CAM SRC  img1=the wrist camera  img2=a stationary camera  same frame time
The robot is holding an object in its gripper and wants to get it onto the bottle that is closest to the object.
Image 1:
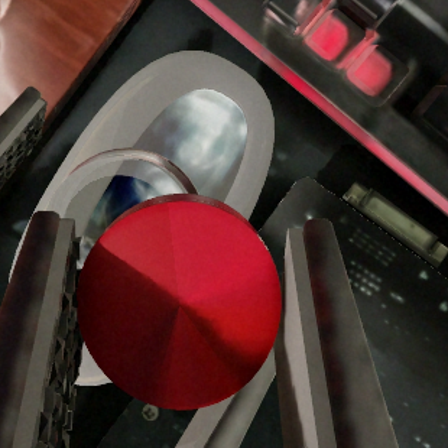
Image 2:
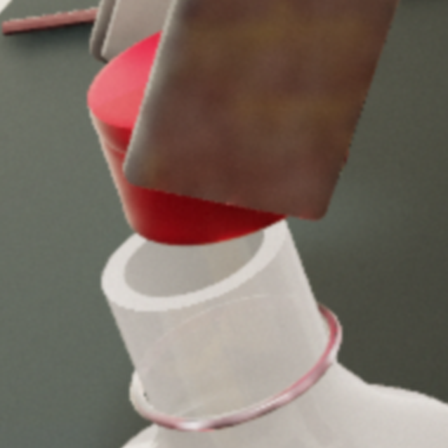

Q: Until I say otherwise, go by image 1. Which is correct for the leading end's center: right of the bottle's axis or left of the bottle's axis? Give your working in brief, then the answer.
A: Leading end at (180, 287), bottle at (118, 233)
Gap along the axis ≈ 2.2 mm
Pushed straight on, it lands at (181, 286)
Its miss has a component of 62.5 px right
Scale that way ≈ 6.1 px/mm
Offset = 62.5 / 6.1 = 10.2 mm
=> Right
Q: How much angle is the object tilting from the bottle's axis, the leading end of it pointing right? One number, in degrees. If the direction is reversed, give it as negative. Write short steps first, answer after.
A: Leading end at (180, 287)
10 mm back along its center line: (180, 297)
If it were straight, that would be at (179, 296)
The difference has a component of 1.0 px right
At about 6.66 px/mm, that's 1.0 / 6.66 = 0.2 mm
Its rear end leans asin(0.2 / 10) = 1° that way, so its leading end points left
=> -1
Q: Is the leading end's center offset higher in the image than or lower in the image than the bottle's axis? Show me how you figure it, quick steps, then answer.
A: Leading end at (180, 287), bottle at (118, 233)
Gap along the axis ≈ 2.2 mm
Pushed straight on, it lands at (181, 286)
Its miss has a component of 52.8 px down in the image
Scale that way ≈ 6.13 px/mm
Offset = 52.8 / 6.13 = 8.6 mm
=> Lower
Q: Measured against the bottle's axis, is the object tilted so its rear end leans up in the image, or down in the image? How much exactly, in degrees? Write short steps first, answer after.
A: Leading end at (180, 287)
10 mm back along its center line: (180, 297)
If it were straight, that would be at (179, 296)
The difference has a component of 1.1 px down in the image
At about 6.7 px/mm, that's 1.1 / 6.7 = 0.2 mm
Its rear end leans asin(0.2 / 10) = 1° that way, so its leading end points up in the image
=> Down, 1°
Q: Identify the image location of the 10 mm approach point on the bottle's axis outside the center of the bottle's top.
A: (112, 237)
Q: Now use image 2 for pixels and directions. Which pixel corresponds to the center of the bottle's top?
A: (193, 253)
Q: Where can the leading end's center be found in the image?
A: (236, 181)
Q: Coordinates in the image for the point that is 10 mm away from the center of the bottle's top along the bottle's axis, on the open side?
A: (168, 189)
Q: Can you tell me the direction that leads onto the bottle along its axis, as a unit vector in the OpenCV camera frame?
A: [0.35, 0.80, 0.49]
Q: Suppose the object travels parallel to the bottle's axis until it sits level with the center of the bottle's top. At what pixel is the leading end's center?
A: (242, 194)
